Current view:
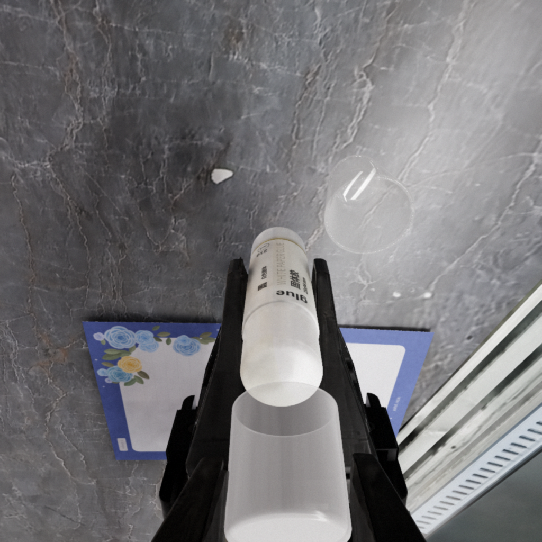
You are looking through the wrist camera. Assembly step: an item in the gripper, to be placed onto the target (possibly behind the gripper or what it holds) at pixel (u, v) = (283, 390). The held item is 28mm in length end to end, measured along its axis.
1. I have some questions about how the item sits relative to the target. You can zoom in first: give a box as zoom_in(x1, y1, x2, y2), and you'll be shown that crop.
zoom_in(140, 242, 440, 542)
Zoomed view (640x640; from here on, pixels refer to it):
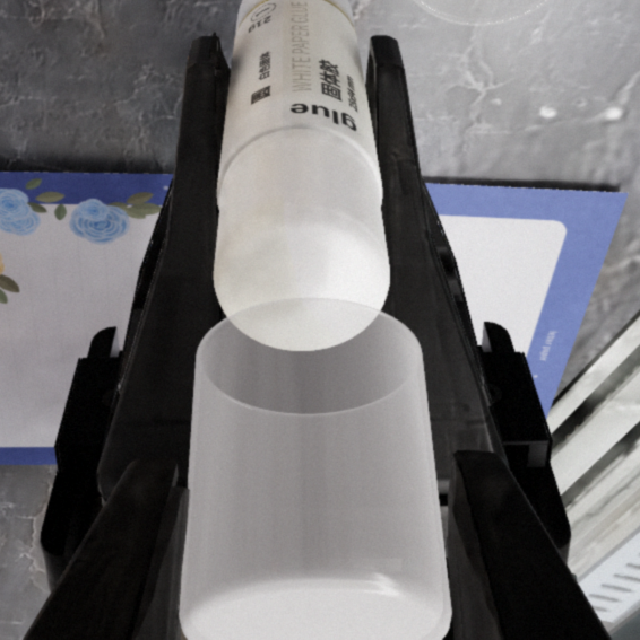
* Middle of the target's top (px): (306, 317)
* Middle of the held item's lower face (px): (308, 361)
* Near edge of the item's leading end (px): (306, 296)
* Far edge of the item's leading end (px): (310, 416)
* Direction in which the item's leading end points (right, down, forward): [0.00, -0.67, 0.74]
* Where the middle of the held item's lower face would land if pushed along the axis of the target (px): (305, 274)
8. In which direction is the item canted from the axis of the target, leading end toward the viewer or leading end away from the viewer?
Toward
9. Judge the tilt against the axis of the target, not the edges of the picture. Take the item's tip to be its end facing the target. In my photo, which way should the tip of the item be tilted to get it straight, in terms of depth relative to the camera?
Away from the camera
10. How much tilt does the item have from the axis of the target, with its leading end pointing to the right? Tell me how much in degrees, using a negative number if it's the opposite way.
1
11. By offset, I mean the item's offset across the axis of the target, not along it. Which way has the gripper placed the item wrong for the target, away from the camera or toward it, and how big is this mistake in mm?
Toward the camera, 8.1 mm.
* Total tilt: 7°
